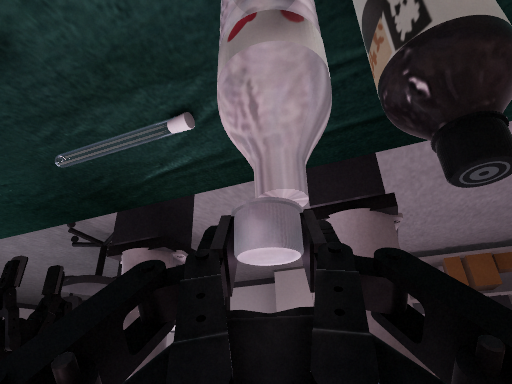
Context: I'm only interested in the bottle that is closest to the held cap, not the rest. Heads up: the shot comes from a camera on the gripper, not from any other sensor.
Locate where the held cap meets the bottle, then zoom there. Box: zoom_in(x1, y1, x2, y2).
zoom_in(180, 130, 330, 280)
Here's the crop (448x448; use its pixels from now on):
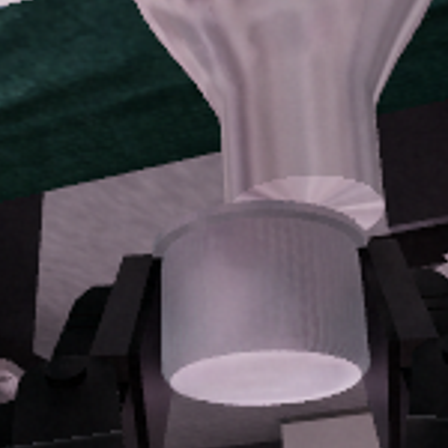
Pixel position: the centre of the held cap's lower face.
(259, 247)
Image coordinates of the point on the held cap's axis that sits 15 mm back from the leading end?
(263, 335)
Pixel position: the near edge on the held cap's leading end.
(253, 199)
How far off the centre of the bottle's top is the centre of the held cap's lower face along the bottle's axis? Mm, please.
6 mm
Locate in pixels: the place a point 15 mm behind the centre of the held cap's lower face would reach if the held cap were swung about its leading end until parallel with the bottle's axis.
(264, 335)
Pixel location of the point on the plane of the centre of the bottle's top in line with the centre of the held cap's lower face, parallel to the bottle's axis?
(257, 216)
